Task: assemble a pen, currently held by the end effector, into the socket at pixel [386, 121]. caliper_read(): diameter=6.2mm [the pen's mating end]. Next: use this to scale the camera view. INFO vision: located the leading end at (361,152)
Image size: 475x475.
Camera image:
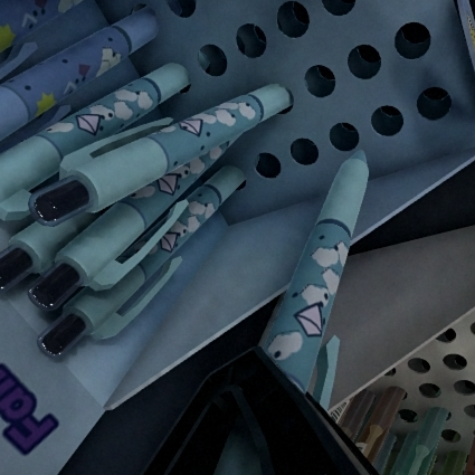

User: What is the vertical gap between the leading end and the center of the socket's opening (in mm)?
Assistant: 18.3 mm
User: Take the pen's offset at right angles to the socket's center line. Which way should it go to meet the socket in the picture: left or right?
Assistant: Right
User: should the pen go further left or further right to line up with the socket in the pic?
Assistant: further right
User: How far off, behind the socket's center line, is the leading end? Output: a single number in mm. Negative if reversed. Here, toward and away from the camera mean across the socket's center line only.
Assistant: 5.7
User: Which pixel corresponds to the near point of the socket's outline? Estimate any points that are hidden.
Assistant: (392,106)
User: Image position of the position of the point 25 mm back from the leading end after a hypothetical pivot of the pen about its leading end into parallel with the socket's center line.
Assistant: (348,187)
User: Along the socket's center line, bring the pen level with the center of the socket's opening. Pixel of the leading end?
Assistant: (368,131)
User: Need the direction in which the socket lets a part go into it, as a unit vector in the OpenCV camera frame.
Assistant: [0.25, -0.59, 0.76]
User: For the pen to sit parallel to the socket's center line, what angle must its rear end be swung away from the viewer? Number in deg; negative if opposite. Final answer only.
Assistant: -1
